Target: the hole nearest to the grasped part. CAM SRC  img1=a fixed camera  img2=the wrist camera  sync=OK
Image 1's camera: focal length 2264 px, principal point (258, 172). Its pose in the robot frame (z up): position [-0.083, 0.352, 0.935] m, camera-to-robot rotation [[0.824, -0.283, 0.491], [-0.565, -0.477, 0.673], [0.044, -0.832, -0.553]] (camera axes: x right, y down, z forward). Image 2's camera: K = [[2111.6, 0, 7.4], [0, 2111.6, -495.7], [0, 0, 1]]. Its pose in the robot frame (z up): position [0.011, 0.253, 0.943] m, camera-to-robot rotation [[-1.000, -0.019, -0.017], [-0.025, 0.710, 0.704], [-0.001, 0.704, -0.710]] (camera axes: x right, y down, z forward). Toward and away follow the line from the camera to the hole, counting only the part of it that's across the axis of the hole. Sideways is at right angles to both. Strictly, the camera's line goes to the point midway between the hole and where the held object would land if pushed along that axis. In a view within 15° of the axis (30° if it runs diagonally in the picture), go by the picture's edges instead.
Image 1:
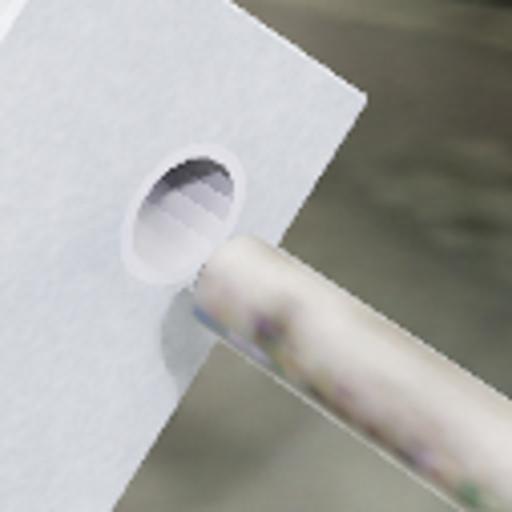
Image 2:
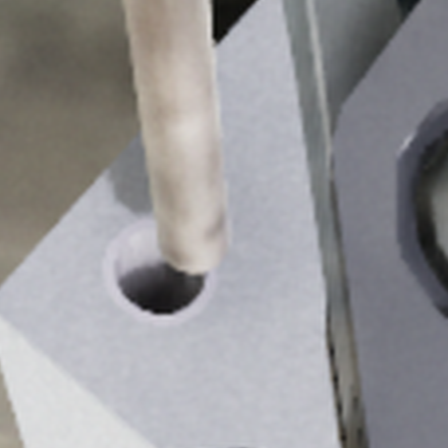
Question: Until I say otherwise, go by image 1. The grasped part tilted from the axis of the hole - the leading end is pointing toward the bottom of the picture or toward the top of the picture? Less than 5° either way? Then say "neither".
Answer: neither
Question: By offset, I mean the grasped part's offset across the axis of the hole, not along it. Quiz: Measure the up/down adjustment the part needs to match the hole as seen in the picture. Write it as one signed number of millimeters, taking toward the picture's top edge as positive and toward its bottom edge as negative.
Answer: +2 mm
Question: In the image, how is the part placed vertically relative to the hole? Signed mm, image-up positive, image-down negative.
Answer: -2 mm
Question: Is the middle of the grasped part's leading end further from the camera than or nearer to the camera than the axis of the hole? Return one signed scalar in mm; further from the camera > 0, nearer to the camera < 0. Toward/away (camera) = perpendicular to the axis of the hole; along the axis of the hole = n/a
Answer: -4
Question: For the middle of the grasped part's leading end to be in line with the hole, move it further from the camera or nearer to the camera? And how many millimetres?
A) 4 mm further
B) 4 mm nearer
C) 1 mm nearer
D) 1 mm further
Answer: A
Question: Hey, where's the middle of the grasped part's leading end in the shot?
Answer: (224, 276)
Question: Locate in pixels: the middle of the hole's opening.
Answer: (183, 214)
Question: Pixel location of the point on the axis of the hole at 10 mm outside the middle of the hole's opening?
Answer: (282, 279)
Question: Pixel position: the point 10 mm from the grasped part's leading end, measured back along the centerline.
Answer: (330, 348)
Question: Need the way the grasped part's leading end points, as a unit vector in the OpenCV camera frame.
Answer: [-0.68, -0.44, 0.59]
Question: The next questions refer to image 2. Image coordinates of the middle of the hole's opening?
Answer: (160, 270)
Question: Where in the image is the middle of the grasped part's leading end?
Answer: (194, 241)
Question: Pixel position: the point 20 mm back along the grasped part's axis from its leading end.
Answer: (180, 140)
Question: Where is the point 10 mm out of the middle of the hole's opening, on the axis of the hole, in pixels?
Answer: (152, 224)
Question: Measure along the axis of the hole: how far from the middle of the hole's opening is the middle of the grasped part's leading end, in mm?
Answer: 9 mm
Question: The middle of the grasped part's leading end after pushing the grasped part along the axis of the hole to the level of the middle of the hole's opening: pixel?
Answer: (199, 280)
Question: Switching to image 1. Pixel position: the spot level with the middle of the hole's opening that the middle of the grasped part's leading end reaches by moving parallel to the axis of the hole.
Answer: (140, 220)
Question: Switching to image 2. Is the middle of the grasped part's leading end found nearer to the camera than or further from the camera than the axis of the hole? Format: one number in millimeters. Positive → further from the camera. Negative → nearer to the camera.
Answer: -2
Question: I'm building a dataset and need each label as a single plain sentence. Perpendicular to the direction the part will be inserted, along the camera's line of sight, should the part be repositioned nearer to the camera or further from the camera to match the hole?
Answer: It should be repositioned further from the camera.
